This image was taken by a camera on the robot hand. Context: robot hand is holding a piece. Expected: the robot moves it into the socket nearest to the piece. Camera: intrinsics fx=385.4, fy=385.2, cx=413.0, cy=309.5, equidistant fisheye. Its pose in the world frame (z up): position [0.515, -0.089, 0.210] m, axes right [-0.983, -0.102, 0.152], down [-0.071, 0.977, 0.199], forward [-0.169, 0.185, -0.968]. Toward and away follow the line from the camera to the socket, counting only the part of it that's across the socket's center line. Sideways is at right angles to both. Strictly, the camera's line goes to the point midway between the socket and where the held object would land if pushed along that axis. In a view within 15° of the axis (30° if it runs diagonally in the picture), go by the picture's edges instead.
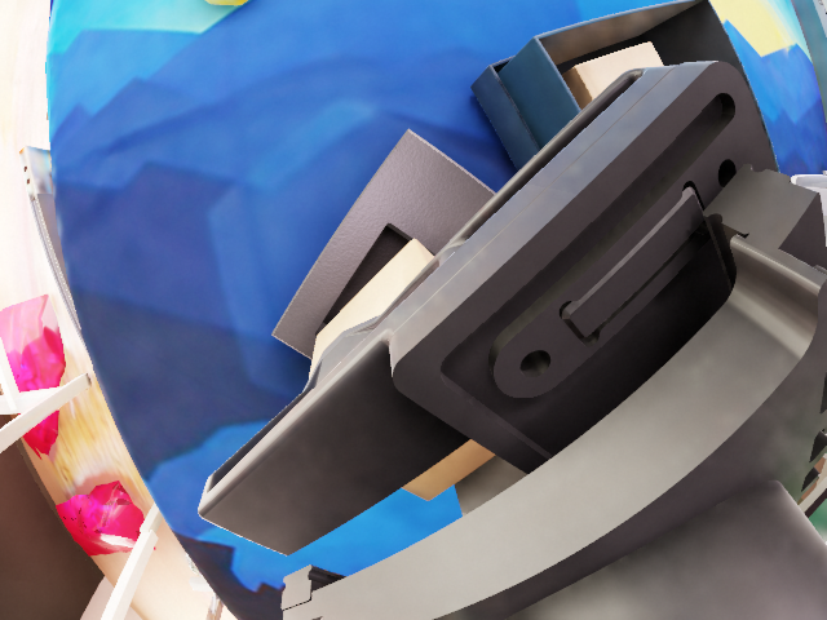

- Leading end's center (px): [411, 330]
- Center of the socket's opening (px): [405, 314]
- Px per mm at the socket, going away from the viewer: 2.1
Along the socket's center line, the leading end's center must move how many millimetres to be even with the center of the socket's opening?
Unclear when looking along the axis: roughly 8 to 27 mm. A look from the side would settle it.
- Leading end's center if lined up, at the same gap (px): [409, 321]
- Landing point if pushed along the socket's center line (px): [407, 323]
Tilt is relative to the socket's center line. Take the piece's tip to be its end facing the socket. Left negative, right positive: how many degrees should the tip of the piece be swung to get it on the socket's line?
-8°
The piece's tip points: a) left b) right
b
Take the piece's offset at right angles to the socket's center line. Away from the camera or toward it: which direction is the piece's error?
Away from the camera.
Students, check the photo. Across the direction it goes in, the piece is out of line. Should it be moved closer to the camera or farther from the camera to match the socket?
Closer
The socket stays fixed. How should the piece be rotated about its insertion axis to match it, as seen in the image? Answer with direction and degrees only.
counterclockwise 9 degrees
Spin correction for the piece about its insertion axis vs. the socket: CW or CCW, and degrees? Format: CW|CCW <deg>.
CCW 9
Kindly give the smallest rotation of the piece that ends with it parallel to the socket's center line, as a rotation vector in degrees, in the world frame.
[14, 0, 0]
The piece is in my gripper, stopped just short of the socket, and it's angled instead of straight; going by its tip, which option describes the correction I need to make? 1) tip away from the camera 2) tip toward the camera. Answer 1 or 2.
1
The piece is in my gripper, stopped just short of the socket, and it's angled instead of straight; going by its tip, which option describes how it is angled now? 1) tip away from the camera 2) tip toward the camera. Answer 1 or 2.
2
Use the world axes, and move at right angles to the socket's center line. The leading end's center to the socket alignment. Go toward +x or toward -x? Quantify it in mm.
+x, 1.5 mm
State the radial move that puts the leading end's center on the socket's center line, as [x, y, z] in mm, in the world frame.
[1.5, -4.0, 0.0]
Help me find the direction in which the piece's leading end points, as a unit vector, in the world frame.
[0.00, -0.24, -0.97]
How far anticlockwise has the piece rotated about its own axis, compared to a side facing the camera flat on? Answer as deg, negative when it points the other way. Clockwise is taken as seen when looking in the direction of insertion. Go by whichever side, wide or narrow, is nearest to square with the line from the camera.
32
